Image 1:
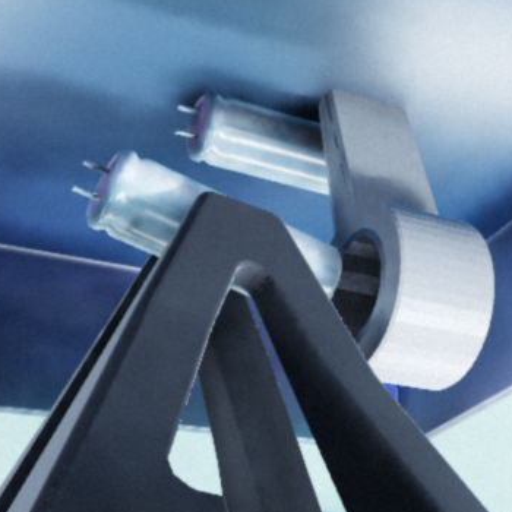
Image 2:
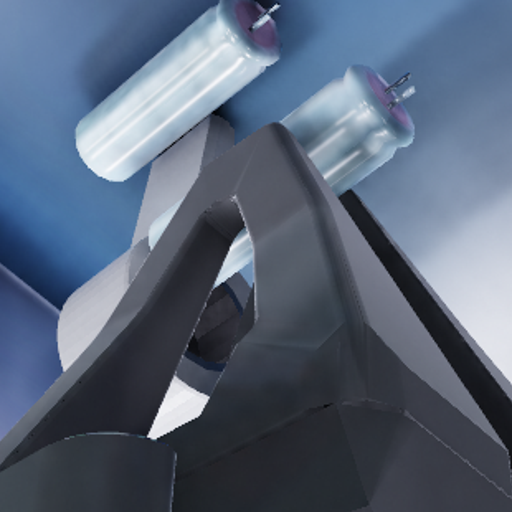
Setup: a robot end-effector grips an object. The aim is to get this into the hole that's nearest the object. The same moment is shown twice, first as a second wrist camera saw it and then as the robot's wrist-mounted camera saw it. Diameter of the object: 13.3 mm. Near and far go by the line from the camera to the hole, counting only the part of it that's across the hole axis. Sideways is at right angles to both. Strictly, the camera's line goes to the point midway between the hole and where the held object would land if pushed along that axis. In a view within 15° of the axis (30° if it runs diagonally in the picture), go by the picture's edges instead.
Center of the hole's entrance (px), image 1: [355, 286]
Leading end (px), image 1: [322, 285]
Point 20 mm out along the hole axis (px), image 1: [242, 263]
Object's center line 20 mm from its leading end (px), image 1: [219, 238]
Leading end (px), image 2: [176, 260]
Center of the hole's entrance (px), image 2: [202, 313]
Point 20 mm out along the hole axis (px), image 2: [293, 251]
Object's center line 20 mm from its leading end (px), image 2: [276, 184]
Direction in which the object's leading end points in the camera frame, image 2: [-0.73, 0.56, 0.39]
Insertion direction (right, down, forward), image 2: [-0.66, 0.48, 0.58]
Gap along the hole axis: 1.7 mm
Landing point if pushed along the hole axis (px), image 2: [169, 265]
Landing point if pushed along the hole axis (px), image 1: [331, 286]
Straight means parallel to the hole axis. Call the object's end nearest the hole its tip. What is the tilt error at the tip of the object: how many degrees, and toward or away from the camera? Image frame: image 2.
12° toward the camera
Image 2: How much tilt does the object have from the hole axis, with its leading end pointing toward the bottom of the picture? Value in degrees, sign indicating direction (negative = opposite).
1
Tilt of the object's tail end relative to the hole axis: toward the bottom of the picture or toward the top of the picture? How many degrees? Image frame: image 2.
1° up
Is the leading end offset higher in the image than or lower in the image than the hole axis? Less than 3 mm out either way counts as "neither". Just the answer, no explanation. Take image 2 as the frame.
Higher
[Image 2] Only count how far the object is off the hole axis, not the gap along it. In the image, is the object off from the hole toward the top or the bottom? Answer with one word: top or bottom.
top
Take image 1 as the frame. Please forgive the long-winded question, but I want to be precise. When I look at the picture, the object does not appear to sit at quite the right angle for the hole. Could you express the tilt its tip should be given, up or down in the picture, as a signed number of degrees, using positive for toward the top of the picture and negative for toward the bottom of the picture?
+12°
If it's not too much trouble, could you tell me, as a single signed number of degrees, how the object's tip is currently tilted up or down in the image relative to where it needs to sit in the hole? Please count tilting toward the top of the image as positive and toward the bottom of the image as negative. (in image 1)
-12°
